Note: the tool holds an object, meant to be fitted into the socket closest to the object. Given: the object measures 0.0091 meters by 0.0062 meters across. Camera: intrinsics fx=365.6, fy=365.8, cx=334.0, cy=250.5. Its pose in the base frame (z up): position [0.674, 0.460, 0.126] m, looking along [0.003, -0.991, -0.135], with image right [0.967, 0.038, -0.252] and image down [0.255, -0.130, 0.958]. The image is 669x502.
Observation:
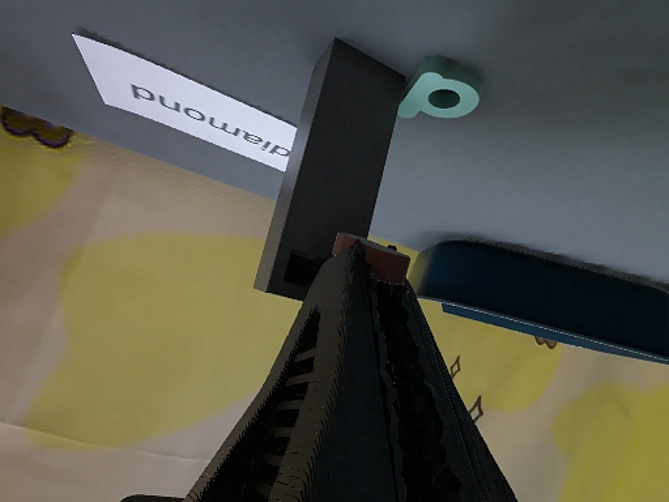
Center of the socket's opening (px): (306, 269)
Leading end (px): (345, 244)
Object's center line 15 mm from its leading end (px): (367, 255)
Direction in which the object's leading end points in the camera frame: [-0.33, -0.20, 0.92]
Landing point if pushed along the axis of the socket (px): (318, 246)
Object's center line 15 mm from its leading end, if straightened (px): (372, 241)
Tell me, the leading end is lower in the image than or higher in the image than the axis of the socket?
Higher
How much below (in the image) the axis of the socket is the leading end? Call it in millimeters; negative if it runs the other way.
-7.4
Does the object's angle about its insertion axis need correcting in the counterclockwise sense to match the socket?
No.
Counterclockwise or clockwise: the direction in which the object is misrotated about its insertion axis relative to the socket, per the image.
counterclockwise
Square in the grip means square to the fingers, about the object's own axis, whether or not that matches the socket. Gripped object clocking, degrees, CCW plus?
+7°
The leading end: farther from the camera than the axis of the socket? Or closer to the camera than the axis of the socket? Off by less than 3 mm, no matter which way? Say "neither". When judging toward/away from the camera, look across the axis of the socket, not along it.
Farther
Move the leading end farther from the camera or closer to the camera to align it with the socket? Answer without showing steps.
Closer
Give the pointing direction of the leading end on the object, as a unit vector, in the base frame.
[-0.36, -0.90, -0.23]
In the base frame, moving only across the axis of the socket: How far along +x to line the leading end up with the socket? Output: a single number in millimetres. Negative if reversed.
-1.6
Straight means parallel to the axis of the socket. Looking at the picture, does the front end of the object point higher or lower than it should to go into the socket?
higher
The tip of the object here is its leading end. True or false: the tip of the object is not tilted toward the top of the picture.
False
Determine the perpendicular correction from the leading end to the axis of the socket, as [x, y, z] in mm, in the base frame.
[-1.6, 0.7, 8.3]
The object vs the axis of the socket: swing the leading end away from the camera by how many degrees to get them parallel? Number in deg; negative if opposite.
-4
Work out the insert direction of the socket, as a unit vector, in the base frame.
[-0.38, -0.93, 0.00]
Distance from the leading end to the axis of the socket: 8.5 mm
